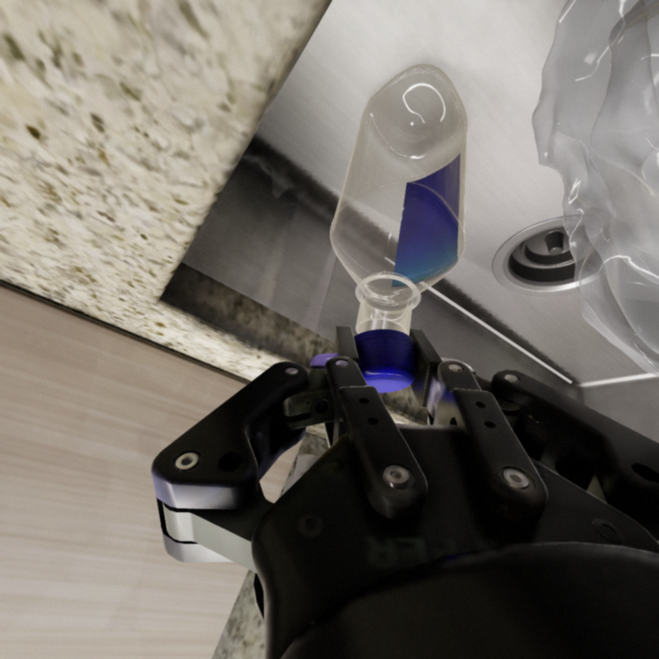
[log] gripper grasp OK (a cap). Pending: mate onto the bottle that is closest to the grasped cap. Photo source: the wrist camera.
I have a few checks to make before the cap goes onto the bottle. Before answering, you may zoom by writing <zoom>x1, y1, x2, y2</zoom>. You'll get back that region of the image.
<zoom>320, 290, 440, 410</zoom>
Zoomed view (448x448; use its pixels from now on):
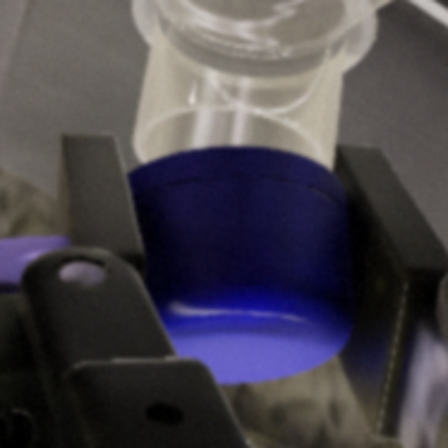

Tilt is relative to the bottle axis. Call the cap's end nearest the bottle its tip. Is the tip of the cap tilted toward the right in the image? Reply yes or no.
no

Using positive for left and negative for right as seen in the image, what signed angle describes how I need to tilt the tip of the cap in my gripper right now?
-11°

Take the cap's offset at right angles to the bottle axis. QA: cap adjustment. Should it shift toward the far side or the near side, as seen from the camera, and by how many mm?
Near side, 3.4 mm

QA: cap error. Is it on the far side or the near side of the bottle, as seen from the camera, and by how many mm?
Far side, 3.4 mm

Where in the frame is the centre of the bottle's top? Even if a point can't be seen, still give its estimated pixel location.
(231, 155)

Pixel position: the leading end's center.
(224, 202)

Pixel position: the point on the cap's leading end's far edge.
(216, 251)

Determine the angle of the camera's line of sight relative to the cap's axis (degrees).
63

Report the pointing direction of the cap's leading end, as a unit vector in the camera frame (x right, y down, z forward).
[0.01, -0.87, 0.49]

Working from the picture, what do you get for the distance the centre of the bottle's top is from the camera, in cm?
16.4 cm

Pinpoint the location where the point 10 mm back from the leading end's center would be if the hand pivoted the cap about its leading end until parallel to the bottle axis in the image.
(213, 273)

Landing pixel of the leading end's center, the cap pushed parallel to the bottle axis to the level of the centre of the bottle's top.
(229, 168)
